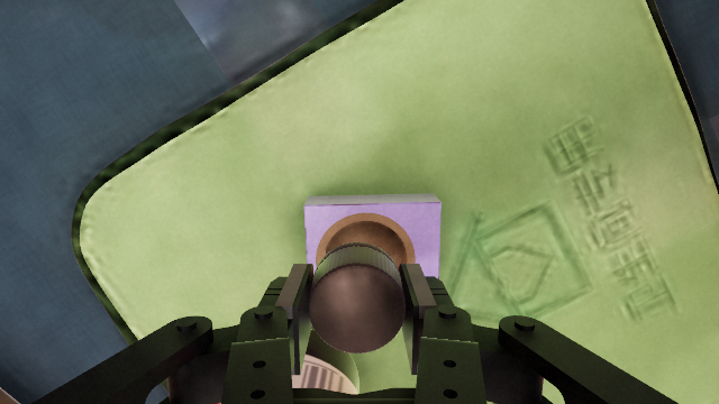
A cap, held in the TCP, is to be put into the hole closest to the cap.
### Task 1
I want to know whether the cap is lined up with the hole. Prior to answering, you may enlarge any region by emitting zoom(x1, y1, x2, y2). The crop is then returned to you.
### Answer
zoom(260, 180, 460, 380)
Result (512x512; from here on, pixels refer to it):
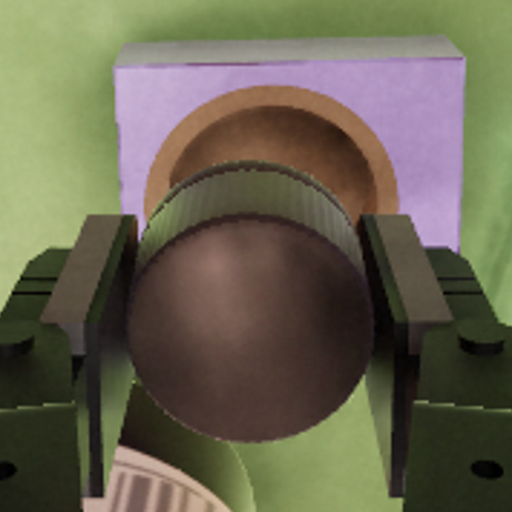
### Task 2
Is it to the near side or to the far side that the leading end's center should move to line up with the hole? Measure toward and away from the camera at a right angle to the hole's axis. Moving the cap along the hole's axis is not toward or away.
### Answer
far side
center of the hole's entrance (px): (271, 207)
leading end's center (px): (249, 263)
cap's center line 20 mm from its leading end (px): (249, 326)
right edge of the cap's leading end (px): (361, 256)
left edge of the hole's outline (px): (165, 215)
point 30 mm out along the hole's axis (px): (279, 279)
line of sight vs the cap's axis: 23°
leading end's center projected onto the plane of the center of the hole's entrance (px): (246, 185)
